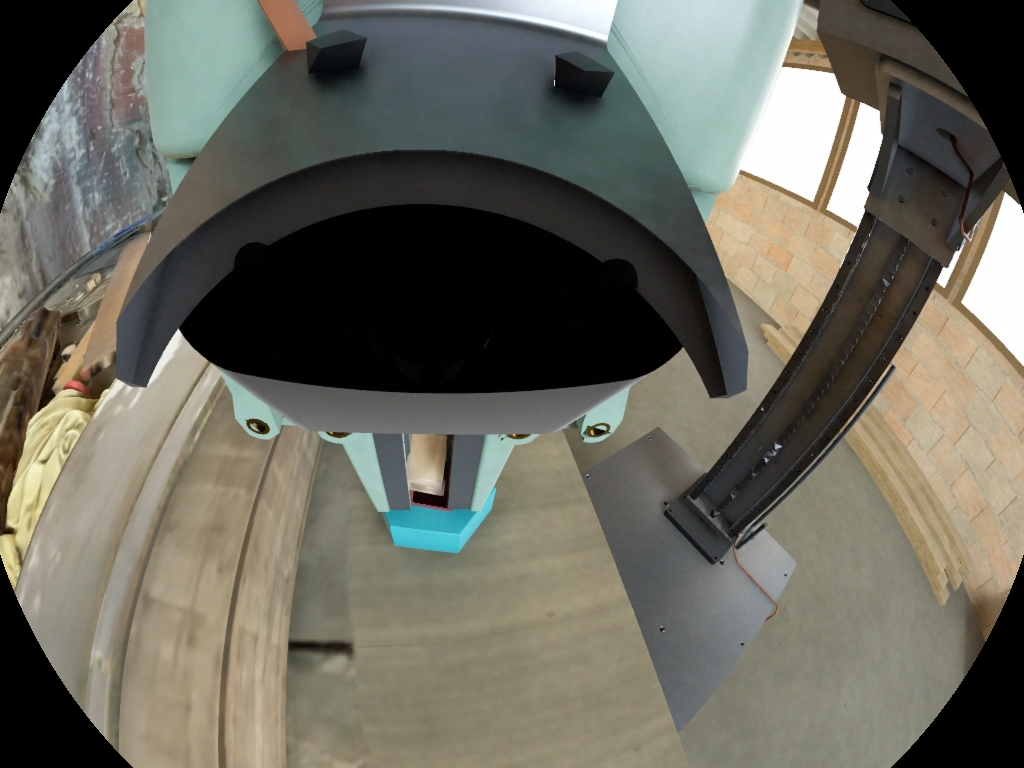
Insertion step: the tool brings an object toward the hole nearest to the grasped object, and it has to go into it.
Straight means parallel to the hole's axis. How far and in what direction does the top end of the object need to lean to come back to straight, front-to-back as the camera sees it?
12° away from the camera
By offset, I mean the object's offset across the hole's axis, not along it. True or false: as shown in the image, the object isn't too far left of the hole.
False
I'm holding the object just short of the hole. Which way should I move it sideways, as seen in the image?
Right.
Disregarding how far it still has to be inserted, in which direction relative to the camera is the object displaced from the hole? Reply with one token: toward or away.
away
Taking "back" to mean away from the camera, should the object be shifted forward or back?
forward
